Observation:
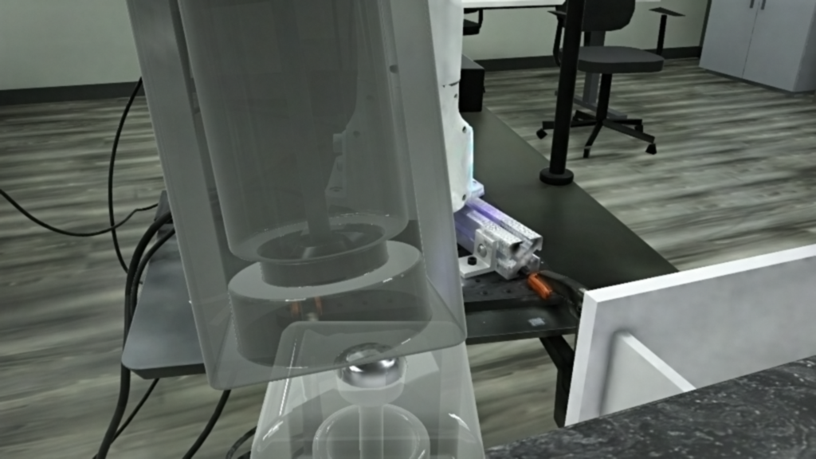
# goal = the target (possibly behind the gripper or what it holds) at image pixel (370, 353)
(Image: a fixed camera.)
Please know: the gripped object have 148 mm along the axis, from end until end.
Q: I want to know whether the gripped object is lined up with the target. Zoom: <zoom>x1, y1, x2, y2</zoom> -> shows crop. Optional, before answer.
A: <zoom>170, 109, 520, 459</zoom>
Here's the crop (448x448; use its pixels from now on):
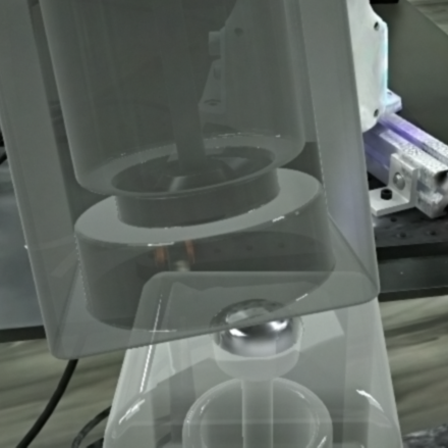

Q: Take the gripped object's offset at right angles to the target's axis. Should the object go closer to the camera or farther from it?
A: Farther

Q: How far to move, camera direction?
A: 2 mm away from the camera.

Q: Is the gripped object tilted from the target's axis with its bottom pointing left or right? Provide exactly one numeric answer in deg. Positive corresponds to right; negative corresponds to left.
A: 7

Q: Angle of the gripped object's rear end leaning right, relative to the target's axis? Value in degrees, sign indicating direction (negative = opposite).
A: -7

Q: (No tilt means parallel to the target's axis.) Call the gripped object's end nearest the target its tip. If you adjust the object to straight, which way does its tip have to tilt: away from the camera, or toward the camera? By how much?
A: Away from the camera, 12 degrees

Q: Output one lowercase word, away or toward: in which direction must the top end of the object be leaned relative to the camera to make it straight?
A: toward

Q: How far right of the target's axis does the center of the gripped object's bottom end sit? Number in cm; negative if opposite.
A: -0.7

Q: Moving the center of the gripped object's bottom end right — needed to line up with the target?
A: Yes
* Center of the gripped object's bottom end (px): (211, 274)
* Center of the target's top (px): (256, 313)
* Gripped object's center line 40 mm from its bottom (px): (171, 31)
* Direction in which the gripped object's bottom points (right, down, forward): [0.13, 0.96, 0.23]
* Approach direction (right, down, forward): [-0.01, 0.91, 0.42]
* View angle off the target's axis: 54 degrees
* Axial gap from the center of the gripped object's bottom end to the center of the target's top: 1.0 cm
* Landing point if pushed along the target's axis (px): (213, 323)
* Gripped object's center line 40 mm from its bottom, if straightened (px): (202, 40)
